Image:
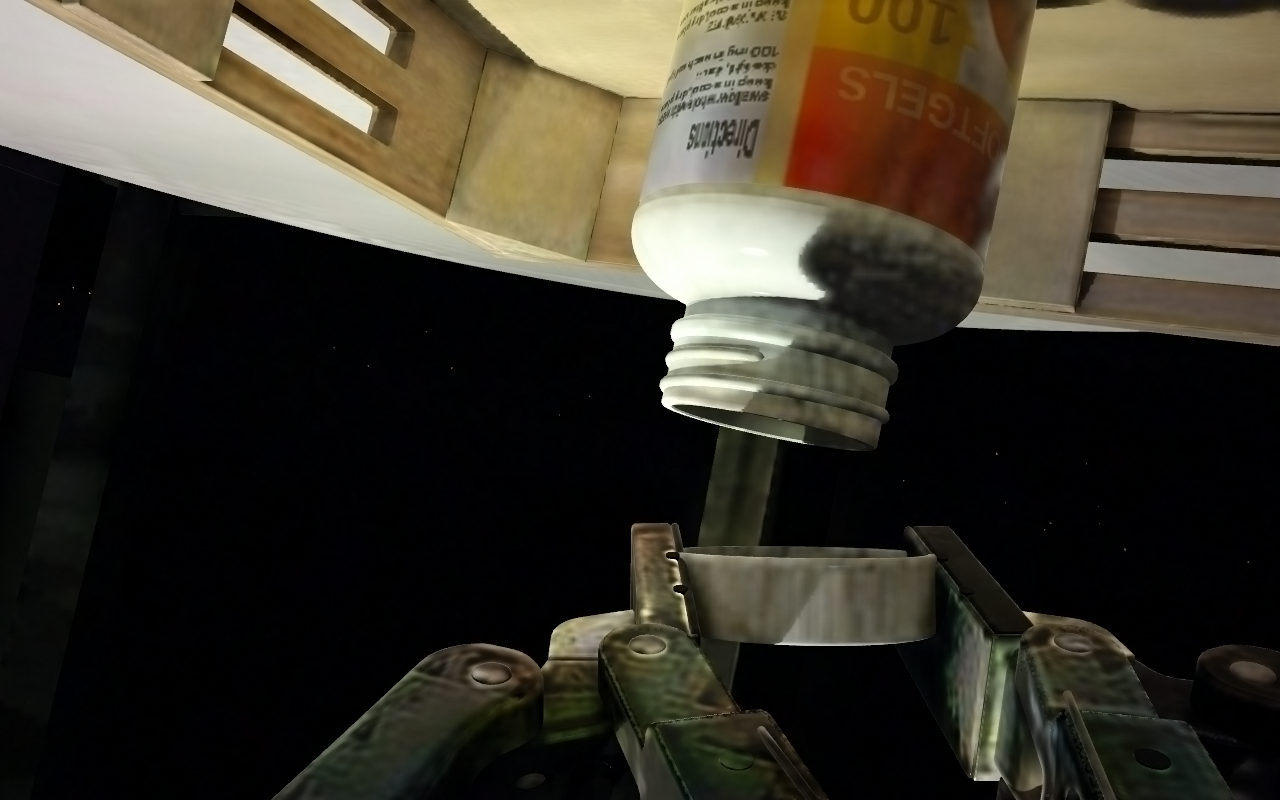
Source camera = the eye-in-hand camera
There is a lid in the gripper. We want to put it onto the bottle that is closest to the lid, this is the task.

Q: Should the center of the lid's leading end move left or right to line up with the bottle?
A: Left
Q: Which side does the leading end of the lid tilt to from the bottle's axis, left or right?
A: Left
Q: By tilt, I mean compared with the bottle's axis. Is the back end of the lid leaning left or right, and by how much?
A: Right, 12°
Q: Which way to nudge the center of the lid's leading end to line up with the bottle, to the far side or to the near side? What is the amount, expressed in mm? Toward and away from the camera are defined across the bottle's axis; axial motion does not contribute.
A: Far side, 5.6 mm
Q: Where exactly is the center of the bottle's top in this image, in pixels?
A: (767, 427)
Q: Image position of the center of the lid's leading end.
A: (799, 551)
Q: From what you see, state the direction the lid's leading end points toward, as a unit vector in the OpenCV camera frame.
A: [0.01, -1.00, 0.10]
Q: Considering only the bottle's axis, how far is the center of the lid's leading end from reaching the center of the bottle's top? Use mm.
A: 18.0 mm
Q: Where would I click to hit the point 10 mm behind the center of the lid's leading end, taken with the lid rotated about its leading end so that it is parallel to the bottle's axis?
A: (786, 617)
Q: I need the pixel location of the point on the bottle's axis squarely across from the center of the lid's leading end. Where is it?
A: (743, 538)
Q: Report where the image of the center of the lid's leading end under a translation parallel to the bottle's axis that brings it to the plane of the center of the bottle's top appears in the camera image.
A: (823, 435)
